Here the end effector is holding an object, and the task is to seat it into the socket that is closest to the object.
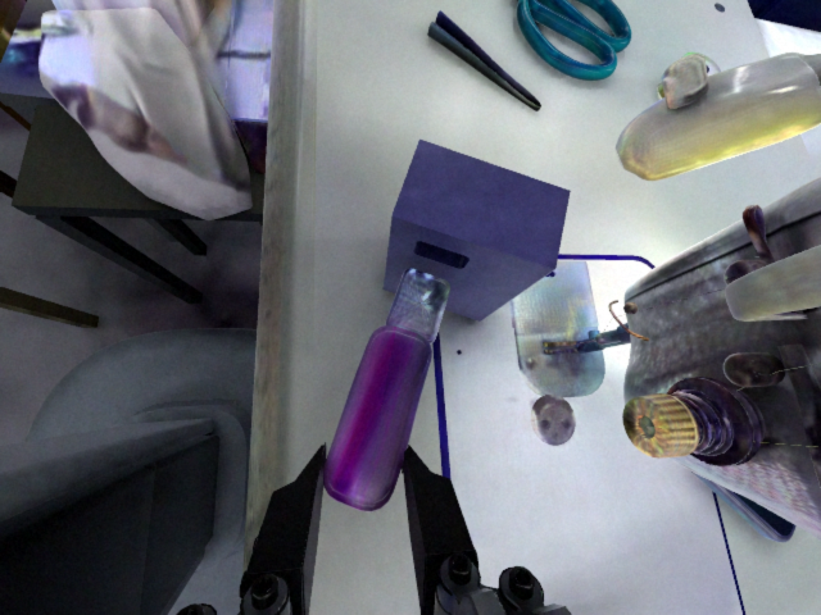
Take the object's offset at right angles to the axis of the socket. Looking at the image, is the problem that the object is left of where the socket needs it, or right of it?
It's left of it.
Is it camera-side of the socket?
No.
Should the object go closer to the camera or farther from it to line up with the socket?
Closer
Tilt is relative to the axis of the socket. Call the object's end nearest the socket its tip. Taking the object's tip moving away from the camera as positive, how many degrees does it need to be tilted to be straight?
-4°
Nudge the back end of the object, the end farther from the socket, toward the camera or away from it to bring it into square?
Away from it
